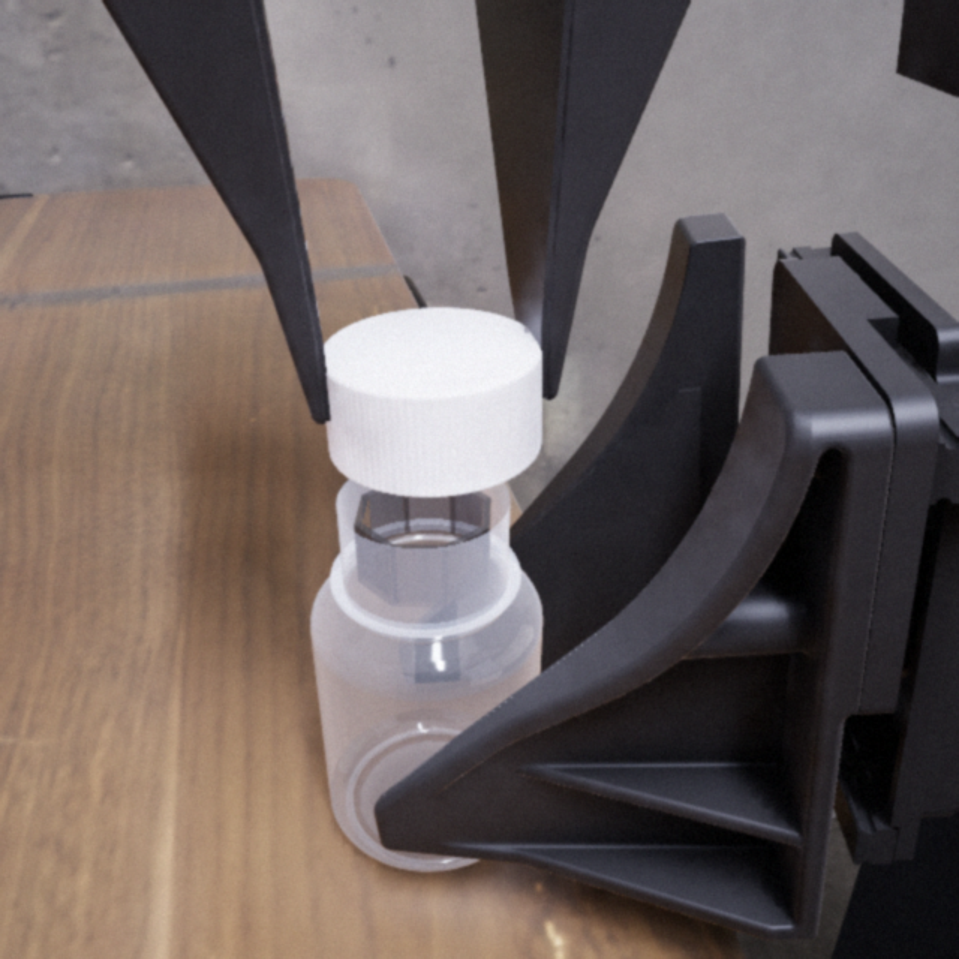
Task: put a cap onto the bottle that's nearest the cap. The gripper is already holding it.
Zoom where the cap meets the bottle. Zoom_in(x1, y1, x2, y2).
zoom_in(230, 280, 560, 610)
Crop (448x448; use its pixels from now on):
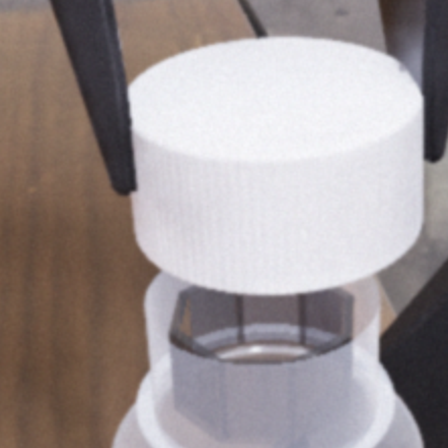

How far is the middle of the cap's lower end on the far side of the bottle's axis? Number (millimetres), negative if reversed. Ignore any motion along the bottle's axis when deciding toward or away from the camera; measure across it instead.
-1.6

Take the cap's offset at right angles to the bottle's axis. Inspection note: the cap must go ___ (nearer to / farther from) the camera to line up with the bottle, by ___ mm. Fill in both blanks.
Farther from, 1.6 mm

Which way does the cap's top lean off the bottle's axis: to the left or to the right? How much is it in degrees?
left, 1°

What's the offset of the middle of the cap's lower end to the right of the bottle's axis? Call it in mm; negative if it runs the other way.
2.6

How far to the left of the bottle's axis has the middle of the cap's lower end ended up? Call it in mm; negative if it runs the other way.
-2.6

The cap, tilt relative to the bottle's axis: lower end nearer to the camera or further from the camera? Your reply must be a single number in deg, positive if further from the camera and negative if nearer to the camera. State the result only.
0

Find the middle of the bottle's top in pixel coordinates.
(262, 312)

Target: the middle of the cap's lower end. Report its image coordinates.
(279, 219)

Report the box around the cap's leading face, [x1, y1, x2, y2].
[135, 155, 422, 295]

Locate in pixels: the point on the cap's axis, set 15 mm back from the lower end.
(273, 112)

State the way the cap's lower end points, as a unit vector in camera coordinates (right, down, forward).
[0.02, 0.86, 0.52]

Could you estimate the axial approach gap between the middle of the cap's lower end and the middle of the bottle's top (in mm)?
15.2 mm

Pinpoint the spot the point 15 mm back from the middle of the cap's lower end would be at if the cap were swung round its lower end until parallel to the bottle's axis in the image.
(276, 111)

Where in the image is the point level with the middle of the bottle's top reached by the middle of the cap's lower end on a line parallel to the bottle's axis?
(282, 318)
